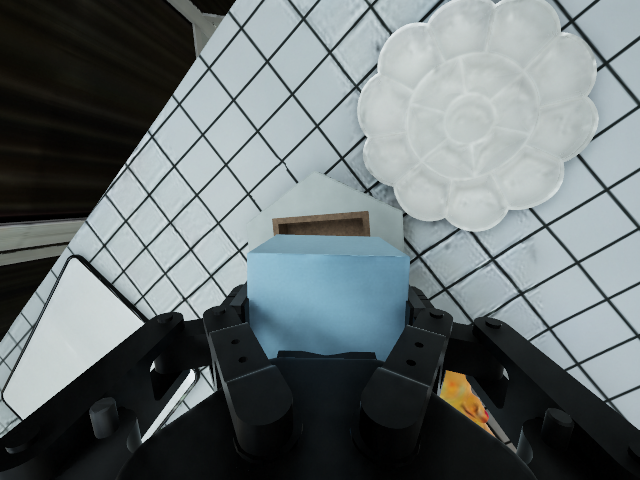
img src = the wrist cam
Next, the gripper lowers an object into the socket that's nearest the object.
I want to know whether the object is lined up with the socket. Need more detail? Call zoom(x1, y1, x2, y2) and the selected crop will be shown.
zoom(250, 210, 490, 450)
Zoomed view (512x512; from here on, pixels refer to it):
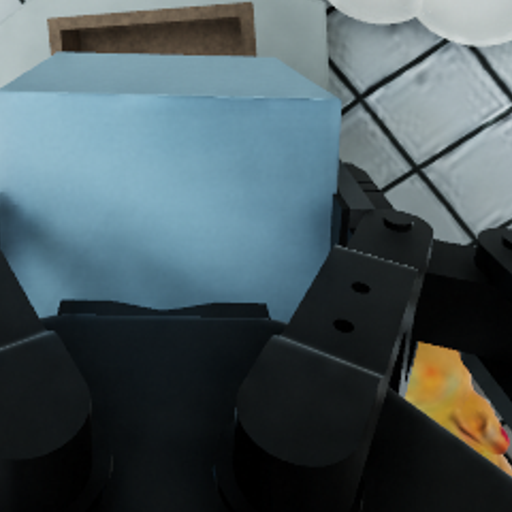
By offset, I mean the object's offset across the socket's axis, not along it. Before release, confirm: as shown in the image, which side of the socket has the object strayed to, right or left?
Right
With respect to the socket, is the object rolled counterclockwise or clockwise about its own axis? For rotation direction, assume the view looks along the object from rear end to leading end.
clockwise
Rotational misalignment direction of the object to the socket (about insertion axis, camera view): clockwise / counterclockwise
clockwise
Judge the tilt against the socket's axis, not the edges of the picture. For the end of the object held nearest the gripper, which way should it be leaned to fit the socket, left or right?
left
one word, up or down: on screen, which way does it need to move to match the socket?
up
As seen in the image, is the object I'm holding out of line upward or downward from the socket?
downward
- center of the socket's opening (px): (154, 114)
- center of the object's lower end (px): (163, 160)
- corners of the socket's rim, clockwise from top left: (59, 29), (240, 16), (253, 201), (77, 200)
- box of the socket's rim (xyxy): [59, 16, 253, 201]
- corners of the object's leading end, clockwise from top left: (56, 51), (277, 56), (266, 265), (56, 258)
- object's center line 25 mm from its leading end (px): (163, 186)
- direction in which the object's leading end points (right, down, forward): [0.02, -0.13, 0.99]
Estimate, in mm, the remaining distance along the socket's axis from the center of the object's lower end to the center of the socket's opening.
Unclear from this far: probably 31 to 55 mm. A closer look would help.
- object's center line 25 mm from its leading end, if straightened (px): (146, 186)
